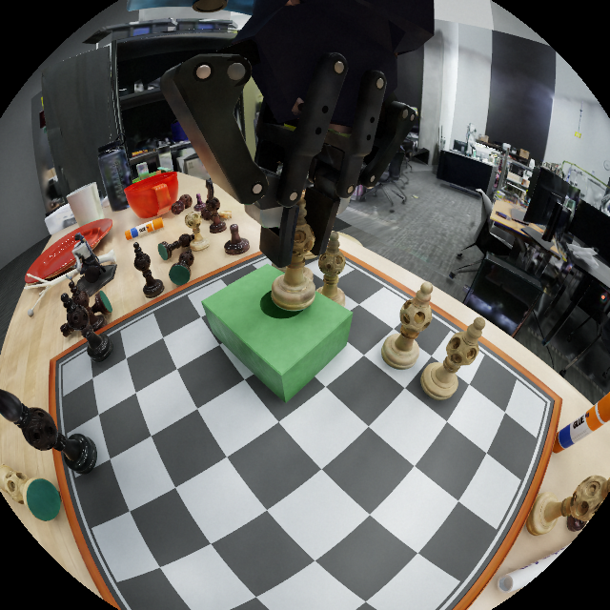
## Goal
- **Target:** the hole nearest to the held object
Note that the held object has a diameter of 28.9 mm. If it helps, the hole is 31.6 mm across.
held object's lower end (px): (293, 297)
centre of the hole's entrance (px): (282, 302)
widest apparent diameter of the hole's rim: 46 px
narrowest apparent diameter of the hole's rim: 31 px
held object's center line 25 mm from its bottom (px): (294, 265)
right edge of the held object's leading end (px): (314, 296)
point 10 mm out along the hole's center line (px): (282, 290)
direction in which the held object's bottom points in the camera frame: [-0.06, 0.75, 0.66]
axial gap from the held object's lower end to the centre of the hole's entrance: 5 mm
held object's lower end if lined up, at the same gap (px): (282, 296)
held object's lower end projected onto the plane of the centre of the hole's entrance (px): (293, 302)
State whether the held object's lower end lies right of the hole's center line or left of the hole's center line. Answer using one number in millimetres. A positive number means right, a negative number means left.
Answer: +7
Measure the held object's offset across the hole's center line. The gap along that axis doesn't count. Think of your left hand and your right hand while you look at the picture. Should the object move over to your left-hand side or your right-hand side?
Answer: It should move over to the left-hand side.
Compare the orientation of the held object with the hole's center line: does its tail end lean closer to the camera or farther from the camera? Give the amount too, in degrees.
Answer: 1° farther
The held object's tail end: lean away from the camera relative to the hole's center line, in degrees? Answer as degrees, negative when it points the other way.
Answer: +1
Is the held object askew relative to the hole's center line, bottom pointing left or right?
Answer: left
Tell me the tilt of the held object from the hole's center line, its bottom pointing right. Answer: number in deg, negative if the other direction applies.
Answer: -4
